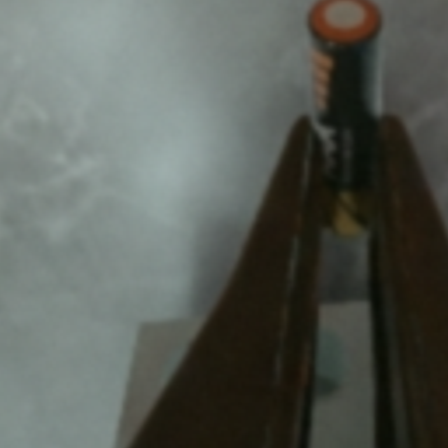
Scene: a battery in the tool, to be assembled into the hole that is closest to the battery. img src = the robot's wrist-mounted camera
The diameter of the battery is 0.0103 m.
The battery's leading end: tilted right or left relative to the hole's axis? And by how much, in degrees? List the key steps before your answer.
Leading end at [345, 213]
30 mm back along its center line: [345, 89]
If it were straight, that would be at [350, 62]
The difference has a component of 5.1 px left
At about 6.68 px/mm, that's 5.1 / 6.68 = 0.8 mm
Its back end leans asin(0.8 / 30) = 2° that way, so its leading end points right
Final answer: Right, 2°

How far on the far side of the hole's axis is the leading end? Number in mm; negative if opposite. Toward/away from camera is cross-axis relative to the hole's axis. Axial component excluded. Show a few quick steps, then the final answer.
Leading end at [345, 213], hole at [317, 360]
Gap along the axis ≈ 27.0 mm
Pushed straight in, it lands at [342, 328]
Its miss has a component of 33.0 px away from the camera
Scale that way ≈ 6.12 px/mm
Offset = 33.0 / 6.12 = 5.4 mm
Final answer: 5.4

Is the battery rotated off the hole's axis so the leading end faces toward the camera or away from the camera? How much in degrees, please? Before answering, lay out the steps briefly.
If it were straight, the battery would be seen about 42° from end-on
It's seen about 31° from end-on
Its back end leans 42 - 31 = 11° toward the camera, so its leading end points away from the camera
Final answer: Away, 11°

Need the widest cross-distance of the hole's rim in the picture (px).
71 px

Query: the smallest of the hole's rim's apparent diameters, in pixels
63 px

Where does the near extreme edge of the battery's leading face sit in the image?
[345, 244]

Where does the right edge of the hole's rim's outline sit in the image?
[348, 361]

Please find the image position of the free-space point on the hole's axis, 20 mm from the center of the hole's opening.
[318, 274]

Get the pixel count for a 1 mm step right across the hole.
5.7
